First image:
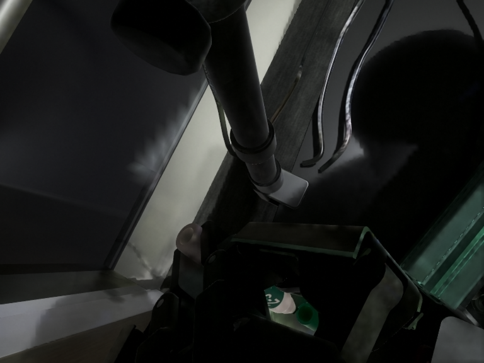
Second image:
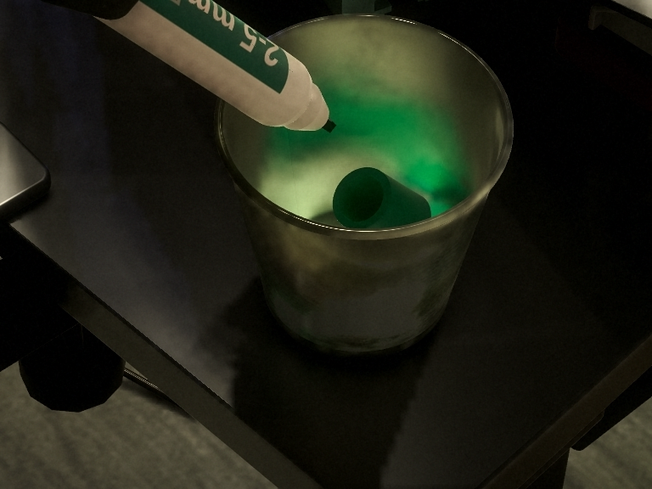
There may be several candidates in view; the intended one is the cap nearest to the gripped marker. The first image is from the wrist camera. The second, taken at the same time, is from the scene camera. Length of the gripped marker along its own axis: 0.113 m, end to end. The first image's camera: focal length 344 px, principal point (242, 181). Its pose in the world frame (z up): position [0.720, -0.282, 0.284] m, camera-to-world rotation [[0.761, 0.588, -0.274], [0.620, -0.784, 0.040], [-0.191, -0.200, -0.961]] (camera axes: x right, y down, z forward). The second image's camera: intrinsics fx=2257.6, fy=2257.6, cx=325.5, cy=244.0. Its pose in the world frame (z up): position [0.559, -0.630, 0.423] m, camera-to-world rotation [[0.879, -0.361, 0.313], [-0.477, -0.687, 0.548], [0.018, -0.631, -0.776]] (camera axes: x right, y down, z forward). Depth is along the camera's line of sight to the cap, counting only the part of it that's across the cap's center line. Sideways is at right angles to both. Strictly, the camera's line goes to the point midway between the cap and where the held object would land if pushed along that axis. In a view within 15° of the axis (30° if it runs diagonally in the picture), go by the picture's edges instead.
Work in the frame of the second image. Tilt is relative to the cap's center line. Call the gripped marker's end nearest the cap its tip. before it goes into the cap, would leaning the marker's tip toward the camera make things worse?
yes
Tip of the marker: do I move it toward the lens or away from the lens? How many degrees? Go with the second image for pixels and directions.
Away from the lens, 4°
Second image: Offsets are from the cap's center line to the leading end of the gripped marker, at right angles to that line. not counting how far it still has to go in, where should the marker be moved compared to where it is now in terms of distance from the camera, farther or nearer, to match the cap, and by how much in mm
farther, 1.0 mm
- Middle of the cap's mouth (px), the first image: (305, 313)
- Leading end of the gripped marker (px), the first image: (296, 310)
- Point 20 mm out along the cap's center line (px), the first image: (292, 306)
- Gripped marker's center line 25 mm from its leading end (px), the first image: (277, 297)
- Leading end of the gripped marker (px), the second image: (330, 125)
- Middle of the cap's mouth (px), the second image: (361, 197)
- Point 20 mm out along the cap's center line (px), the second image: (321, 170)
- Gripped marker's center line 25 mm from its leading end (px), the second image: (270, 85)
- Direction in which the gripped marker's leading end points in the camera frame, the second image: [0.54, 0.32, 0.78]
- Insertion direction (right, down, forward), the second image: [0.48, 0.32, 0.82]
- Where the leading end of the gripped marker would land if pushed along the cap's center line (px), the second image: (387, 167)
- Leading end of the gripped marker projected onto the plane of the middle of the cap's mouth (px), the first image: (315, 320)
